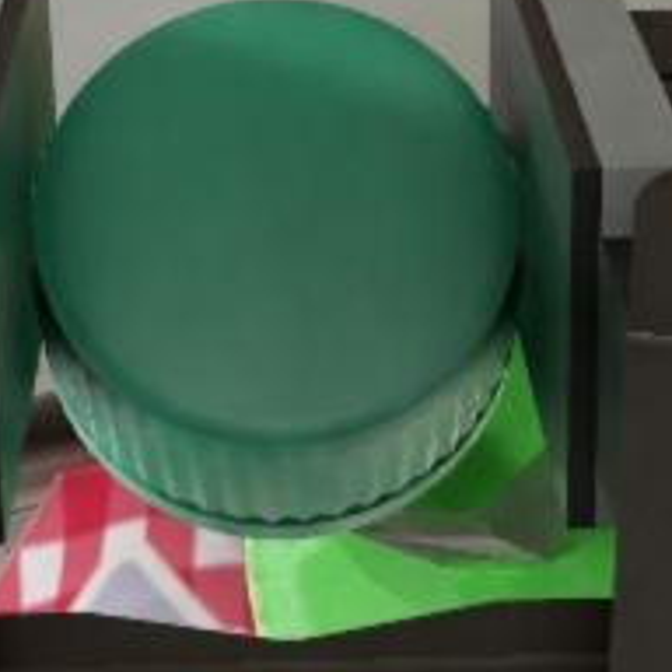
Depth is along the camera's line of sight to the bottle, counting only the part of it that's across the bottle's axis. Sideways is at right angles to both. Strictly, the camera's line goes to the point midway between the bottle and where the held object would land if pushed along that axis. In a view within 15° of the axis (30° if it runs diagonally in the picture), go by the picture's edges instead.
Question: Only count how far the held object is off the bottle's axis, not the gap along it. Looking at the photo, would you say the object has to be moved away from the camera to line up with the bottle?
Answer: No

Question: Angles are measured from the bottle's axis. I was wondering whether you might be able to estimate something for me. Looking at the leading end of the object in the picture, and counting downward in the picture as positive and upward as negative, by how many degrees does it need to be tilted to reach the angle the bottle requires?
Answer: -19°

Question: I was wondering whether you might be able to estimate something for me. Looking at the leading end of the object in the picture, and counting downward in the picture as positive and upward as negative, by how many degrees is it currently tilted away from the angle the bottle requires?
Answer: +19°

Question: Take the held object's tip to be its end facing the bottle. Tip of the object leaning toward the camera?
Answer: No
